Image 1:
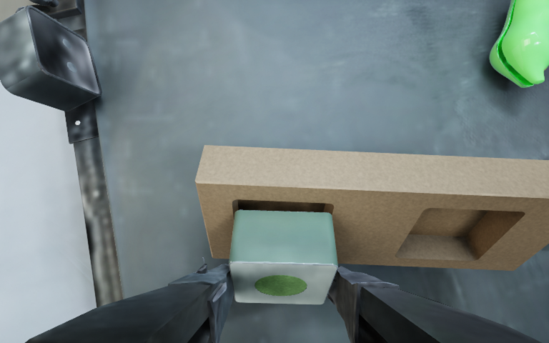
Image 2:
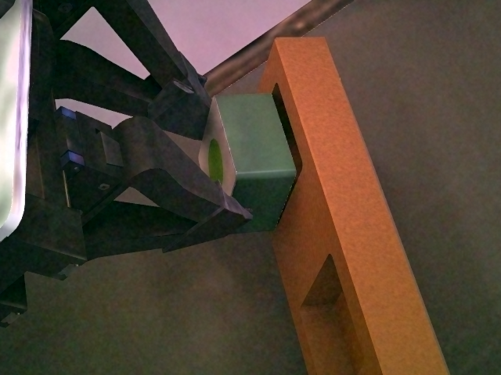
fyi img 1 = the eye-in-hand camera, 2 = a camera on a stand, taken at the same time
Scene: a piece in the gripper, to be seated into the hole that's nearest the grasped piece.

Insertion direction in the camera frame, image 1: [0.03, -0.73, 0.68]
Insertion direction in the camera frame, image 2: [0.95, -0.05, 0.30]
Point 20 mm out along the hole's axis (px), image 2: [223, 157]
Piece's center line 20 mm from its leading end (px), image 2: [219, 166]
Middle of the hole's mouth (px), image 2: [276, 155]
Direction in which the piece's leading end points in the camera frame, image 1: [0.02, -0.74, 0.67]
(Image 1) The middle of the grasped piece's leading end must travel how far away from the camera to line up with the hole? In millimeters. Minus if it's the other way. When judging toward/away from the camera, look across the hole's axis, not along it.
-3.6
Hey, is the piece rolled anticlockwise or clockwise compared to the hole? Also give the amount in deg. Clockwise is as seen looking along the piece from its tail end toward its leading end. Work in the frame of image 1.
0°
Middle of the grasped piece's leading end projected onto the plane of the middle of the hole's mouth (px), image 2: [274, 162]
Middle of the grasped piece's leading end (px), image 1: [281, 235]
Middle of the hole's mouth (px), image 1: [280, 229]
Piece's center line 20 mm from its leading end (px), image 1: [281, 282]
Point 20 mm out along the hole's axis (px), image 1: [280, 276]
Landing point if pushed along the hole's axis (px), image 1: [281, 234]
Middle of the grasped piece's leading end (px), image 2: [272, 162]
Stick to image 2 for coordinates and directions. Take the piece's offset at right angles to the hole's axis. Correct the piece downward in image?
No
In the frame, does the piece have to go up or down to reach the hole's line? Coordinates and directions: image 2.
It has to go up in the frame.
